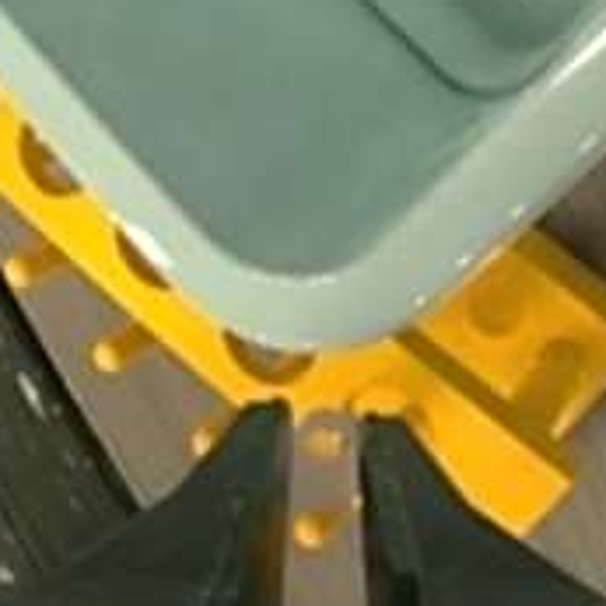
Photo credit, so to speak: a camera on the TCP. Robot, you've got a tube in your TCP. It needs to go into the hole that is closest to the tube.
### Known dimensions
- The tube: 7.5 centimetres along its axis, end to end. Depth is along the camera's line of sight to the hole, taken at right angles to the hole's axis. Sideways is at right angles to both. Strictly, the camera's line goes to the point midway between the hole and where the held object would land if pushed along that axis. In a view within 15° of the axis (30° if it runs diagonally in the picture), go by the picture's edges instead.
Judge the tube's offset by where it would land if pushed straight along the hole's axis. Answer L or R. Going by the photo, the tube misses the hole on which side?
L

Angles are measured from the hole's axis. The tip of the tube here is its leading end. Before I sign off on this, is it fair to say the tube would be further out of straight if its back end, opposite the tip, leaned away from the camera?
No

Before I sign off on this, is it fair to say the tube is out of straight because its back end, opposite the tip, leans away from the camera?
No

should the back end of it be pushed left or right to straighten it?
left

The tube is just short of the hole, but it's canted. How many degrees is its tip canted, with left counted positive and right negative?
+3°

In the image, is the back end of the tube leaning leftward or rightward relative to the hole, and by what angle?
Rightward, 3°
